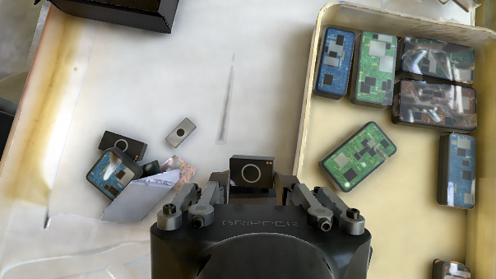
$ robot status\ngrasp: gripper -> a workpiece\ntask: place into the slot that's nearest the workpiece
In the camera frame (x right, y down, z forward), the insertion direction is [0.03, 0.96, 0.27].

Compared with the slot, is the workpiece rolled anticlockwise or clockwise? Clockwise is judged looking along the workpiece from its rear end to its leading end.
clockwise

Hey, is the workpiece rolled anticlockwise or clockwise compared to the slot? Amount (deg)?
clockwise, 13.1°

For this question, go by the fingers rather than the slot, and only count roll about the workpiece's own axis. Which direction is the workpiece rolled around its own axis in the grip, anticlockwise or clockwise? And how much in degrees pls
clockwise, 12.8°

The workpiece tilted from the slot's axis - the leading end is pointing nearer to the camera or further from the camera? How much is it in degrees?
nearer, 4.4°

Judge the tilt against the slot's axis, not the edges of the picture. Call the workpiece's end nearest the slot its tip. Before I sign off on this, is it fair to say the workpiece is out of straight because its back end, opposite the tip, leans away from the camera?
Yes

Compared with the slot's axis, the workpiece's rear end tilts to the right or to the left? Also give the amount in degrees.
right, 1.5°
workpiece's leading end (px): [252, 185]
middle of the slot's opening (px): [246, 190]
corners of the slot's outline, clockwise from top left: [224, 187], [267, 186], [269, 192], [224, 194]
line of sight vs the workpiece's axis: 68.8°
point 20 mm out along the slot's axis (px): [245, 168]
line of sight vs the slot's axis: 63.3°
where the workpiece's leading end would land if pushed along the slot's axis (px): [252, 190]
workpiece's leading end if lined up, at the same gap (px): [246, 185]
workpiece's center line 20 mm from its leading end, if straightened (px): [251, 162]
